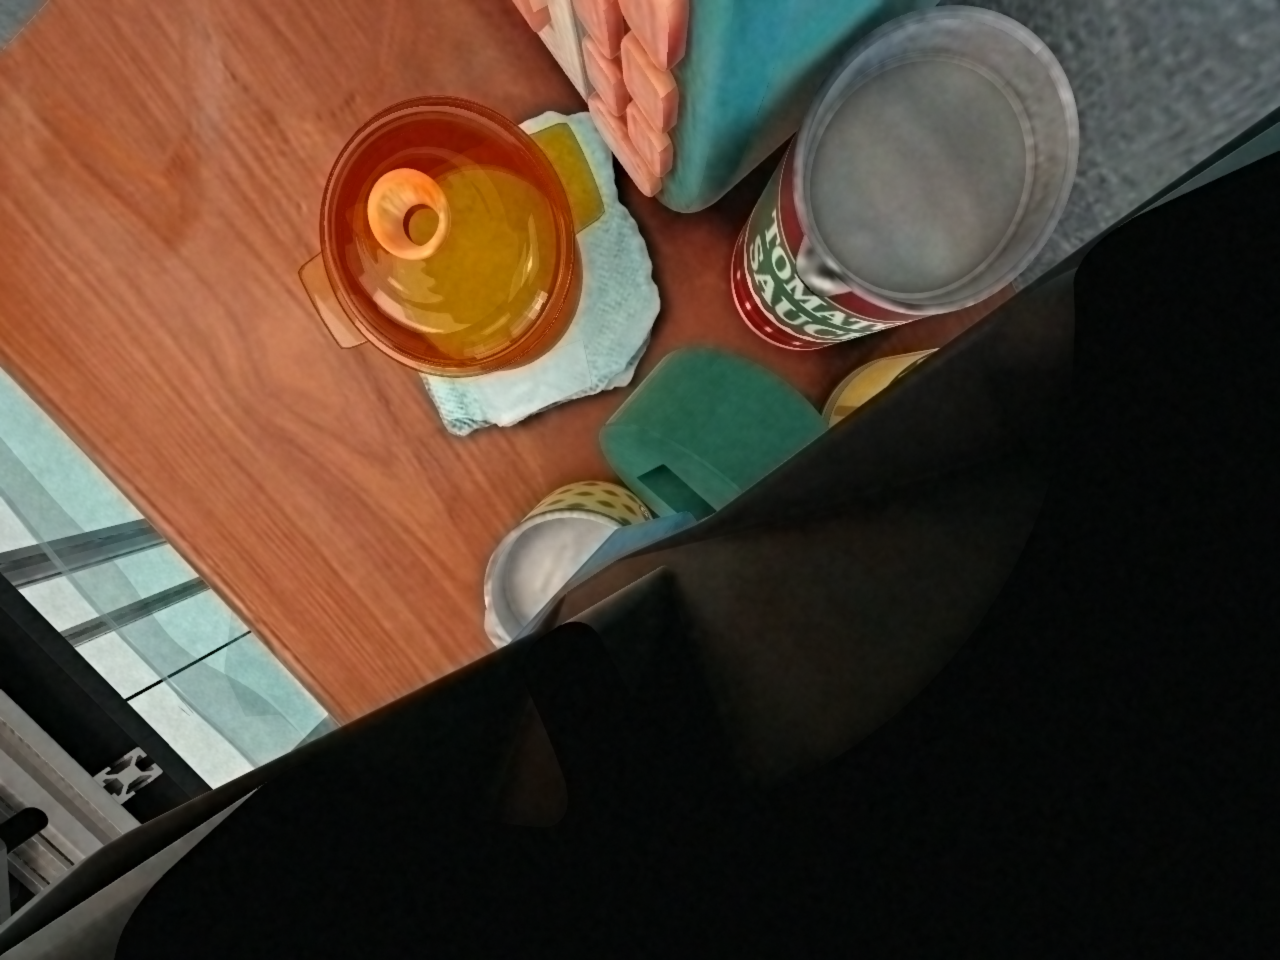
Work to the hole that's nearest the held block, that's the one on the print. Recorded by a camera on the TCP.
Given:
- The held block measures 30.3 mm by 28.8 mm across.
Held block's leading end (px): (683, 562)
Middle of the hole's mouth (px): (683, 502)
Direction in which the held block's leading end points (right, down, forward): [0.57, -0.57, 0.60]
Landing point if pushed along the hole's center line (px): (725, 503)
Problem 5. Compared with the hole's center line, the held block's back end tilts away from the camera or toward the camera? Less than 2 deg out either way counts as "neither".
Toward
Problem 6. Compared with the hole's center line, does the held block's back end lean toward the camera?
Yes
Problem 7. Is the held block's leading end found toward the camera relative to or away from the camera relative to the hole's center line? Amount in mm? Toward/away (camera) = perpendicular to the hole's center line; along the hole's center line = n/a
Toward, 21 mm
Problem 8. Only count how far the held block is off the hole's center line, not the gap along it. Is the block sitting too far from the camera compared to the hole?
No
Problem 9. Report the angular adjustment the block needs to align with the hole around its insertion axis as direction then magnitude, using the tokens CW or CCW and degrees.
CCW 10
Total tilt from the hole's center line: 21 deg
